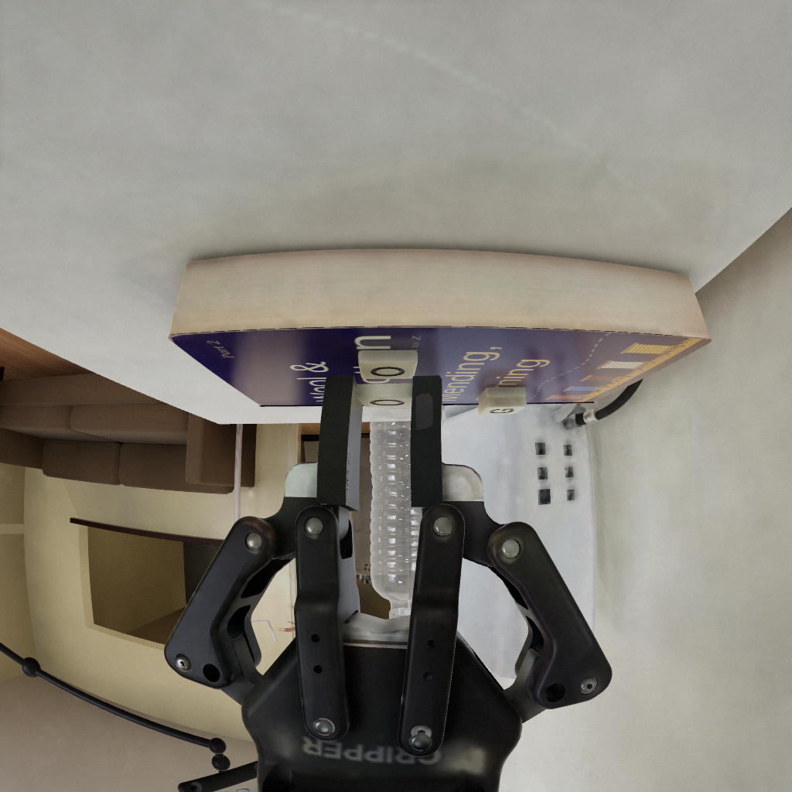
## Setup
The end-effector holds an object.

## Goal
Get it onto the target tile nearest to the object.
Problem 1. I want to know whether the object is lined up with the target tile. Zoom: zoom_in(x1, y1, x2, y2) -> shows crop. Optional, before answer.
zoom_in(330, 330, 430, 430)
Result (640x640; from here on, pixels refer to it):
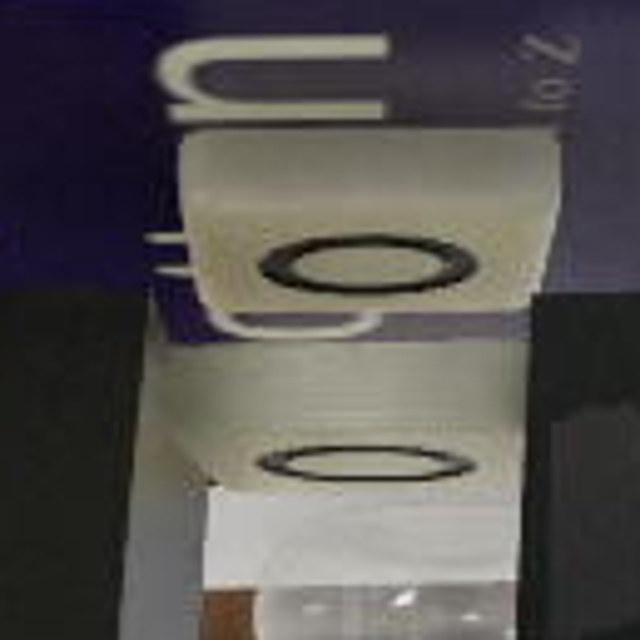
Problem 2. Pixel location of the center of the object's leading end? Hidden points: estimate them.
(368, 382)
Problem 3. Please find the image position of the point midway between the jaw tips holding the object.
(354, 373)
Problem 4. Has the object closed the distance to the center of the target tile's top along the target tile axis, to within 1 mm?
no
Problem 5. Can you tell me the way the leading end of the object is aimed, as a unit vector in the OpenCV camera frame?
[0.01, -0.98, 0.20]
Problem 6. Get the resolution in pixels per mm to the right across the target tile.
18.8
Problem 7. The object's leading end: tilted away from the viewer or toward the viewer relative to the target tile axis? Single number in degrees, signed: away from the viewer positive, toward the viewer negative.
-3
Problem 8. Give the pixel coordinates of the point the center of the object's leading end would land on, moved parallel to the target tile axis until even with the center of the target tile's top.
(367, 264)
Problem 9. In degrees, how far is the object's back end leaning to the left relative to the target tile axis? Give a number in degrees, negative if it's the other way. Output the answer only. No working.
2
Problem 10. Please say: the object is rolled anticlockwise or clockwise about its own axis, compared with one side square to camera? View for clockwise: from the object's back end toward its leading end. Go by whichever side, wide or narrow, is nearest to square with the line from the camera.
anticlockwise
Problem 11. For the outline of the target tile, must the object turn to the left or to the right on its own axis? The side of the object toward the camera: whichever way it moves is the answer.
right
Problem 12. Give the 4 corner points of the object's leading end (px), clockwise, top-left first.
(150, 344), (540, 338), (562, 417), (222, 420)
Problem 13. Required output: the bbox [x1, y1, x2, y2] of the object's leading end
[150, 338, 562, 420]
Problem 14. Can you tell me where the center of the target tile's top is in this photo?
(369, 265)
